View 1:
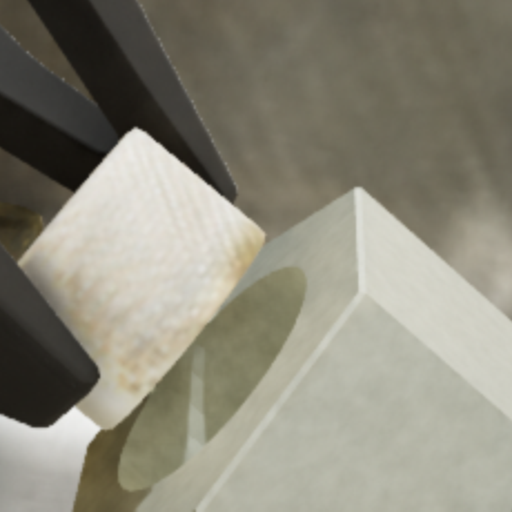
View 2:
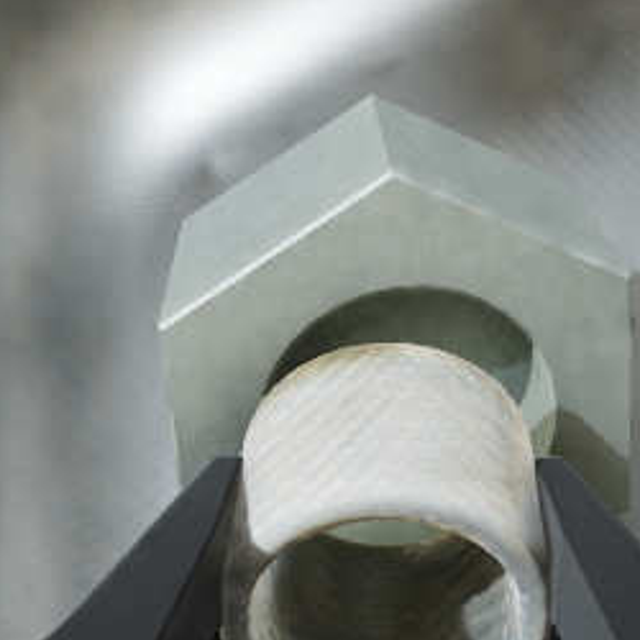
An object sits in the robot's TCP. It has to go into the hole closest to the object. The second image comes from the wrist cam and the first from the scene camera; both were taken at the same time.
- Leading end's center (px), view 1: (187, 332)
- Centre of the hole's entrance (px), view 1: (211, 375)
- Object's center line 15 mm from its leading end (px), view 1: (88, 250)
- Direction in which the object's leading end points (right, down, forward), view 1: [0.77, 0.64, 0.03]
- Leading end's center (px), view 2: (387, 456)
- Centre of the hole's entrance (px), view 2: (408, 424)
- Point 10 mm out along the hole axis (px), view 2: (419, 480)
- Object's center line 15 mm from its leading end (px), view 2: (386, 577)
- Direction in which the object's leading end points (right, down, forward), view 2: [-0.03, -0.39, 0.92]
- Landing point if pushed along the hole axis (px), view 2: (383, 429)
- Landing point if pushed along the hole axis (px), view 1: (219, 358)
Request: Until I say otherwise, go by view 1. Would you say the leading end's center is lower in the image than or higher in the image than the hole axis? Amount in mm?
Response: 2.0 mm higher
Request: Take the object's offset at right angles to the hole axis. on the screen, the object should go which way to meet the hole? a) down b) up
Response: a
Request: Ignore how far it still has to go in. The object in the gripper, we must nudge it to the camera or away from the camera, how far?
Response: To the camera, 1.8 mm.
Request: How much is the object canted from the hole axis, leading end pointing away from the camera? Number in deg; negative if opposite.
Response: -11
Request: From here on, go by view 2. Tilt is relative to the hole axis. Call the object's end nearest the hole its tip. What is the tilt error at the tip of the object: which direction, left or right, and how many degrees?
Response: Right, 7°
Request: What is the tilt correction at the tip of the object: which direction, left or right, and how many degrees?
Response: Left, 7°
